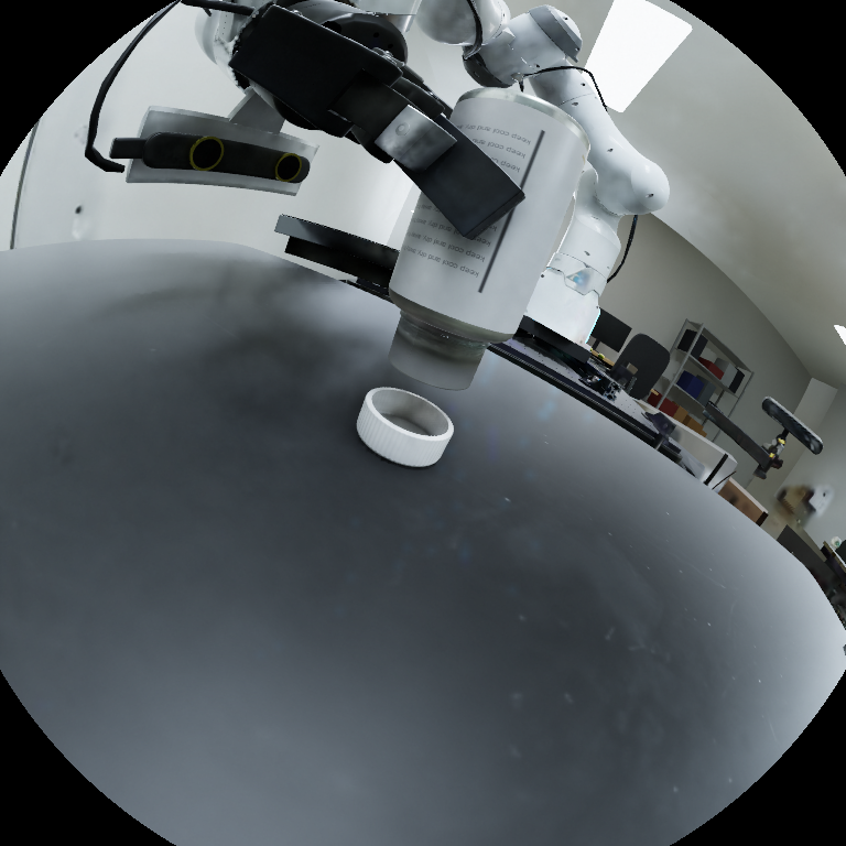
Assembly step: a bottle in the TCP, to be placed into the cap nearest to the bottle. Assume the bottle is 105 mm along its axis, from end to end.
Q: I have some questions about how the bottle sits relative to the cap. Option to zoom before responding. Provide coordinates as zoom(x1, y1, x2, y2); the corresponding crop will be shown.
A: zoom(170, 80, 630, 540)
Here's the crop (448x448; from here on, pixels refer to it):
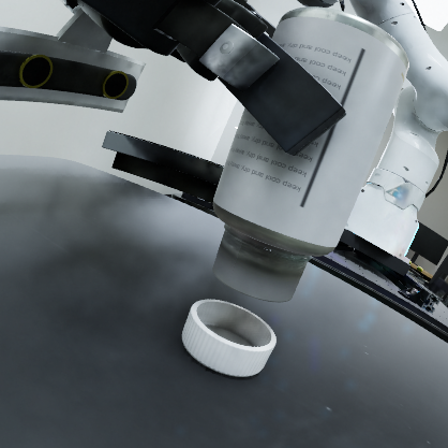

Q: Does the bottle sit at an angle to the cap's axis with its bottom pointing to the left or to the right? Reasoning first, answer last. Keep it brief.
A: Bottom at (253, 280)
50 mm back along its center line: (297, 163)
If it were straight, that would be at (304, 167)
The difference has a component of 8.1 px to the left
At about 2.68 px/mm, that's 8.1 / 2.68 = 3.0 mm
Its tail end leans asin(3.0 / 50) = 3° that way, so its bottom points to the right
=> right

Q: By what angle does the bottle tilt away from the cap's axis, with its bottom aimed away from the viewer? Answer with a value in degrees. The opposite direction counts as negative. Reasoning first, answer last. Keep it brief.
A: If it were straight, the bottle would be seen about 73° from end-on
It's seen about 70° from end-on
Its tail end leans 73 - 70 = 3° toward the viewer, so its bottom points away from the viewer
=> 3

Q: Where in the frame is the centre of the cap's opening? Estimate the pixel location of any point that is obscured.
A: (234, 322)

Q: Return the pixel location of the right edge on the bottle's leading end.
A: (292, 295)

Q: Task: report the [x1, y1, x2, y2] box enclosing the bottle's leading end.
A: [212, 262, 292, 302]

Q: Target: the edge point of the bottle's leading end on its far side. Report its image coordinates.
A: (258, 268)

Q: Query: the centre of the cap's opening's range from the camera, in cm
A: 14.2 cm

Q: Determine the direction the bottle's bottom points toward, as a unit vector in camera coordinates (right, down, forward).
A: [-0.32, 0.81, 0.48]

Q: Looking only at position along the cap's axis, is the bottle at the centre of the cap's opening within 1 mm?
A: no

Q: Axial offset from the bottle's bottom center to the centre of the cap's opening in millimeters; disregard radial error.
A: 20.4 mm

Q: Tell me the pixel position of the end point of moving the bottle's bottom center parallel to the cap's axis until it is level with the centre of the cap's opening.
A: (234, 321)
